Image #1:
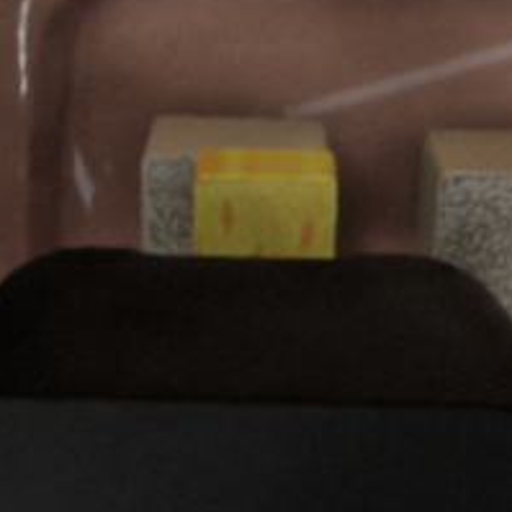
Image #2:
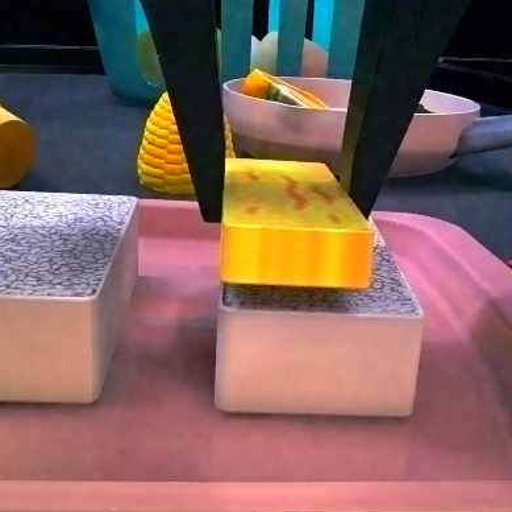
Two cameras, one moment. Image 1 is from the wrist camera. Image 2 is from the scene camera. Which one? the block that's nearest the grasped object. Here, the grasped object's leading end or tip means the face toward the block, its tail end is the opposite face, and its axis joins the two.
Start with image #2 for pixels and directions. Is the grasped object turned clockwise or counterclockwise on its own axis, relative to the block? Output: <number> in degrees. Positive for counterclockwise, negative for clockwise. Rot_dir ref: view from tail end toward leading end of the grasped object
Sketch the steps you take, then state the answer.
Across its leading end, its midline runs from (221, 232) to (342, 238)
Matched to the block, that would run from (221, 232) to (342, 239)
So it's rolled about 1° counterclockwise
Answer: 1

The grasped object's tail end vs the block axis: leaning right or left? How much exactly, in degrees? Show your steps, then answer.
Leading end at (282, 235)
10 mm back along its center line: (285, 189)
If it were straight, that would be at (285, 189)
The difference has a component of 0.1 px right
At about 4.82 px/mm, that's 0.1 / 4.82 = 0.0 mm
Its tail end leans asin(0.0 / 10) = 0° that way
Answer: 0°

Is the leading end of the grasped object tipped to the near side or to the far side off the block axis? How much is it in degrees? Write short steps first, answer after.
Leading end at (282, 235)
10 mm back along its center line: (285, 189)
If it were straight, that would be at (285, 189)
The difference has a component of 0.9 px to the far side
At about 1.19 px/mm, that's 0.9 / 1.19 = 0.8 mm
Its tail end leans asin(0.8 / 10) = 5° that way, so its leading end points to the near side
Answer: near side, 5°
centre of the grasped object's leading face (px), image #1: (262, 315)
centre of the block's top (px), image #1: (231, 315)
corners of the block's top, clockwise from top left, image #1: (138, 154), (333, 160), (316, 462), (139, 456)
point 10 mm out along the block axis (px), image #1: (230, 346)
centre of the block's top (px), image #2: (309, 247)
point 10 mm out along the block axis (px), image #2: (312, 202)
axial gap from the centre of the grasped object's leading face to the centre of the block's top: 3.1 mm
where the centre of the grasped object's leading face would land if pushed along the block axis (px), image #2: (281, 249)
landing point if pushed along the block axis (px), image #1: (262, 306)

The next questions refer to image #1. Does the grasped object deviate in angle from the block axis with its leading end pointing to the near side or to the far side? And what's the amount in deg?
near side, 4°

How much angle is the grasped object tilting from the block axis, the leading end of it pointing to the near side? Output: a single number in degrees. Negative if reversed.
4

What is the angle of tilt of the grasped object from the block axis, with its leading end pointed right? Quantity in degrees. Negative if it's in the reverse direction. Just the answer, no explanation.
0

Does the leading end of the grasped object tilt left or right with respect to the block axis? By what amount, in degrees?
0°

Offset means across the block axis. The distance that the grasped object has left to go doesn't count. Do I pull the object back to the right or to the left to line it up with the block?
left

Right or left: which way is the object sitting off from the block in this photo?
right
